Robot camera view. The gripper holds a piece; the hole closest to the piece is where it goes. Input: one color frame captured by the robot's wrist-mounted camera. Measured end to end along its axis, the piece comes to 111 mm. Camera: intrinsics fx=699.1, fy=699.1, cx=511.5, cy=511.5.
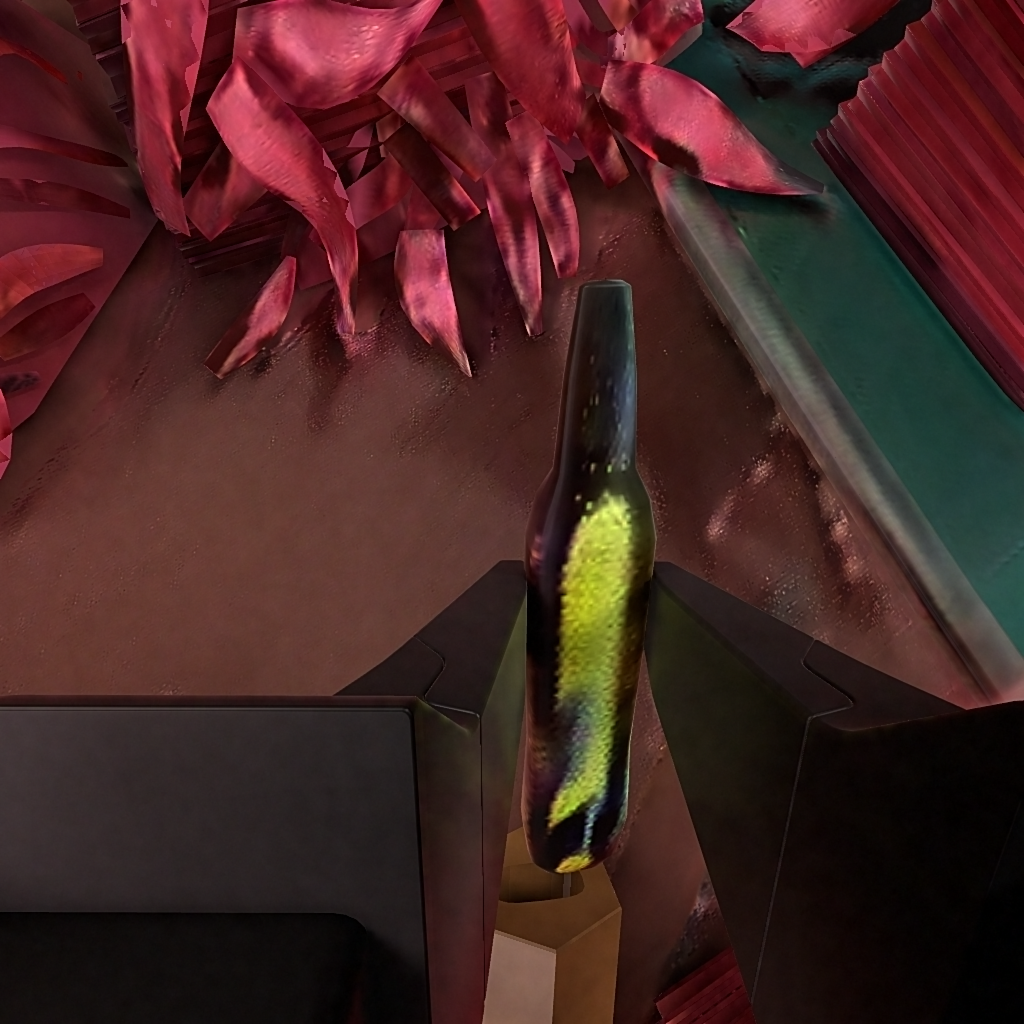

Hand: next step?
Tilt the piece's tail end 18° farther from the camera, pivoting on its leading end. Move the piece 6.7 mm left and 13.9 mm farther from the camera. Then guide it straight in.
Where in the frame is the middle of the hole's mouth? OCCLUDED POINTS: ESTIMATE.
[537, 881]
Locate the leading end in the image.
[570, 861]
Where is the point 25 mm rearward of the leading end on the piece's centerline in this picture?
[576, 775]
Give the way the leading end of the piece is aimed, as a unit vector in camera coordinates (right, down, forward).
[0.00, 0.87, 0.50]
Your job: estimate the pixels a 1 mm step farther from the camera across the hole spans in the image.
3.2
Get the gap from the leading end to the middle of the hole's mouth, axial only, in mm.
16.8
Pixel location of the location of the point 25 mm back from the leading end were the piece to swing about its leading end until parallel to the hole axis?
[577, 746]
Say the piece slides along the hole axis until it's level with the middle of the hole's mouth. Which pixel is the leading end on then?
[565, 933]
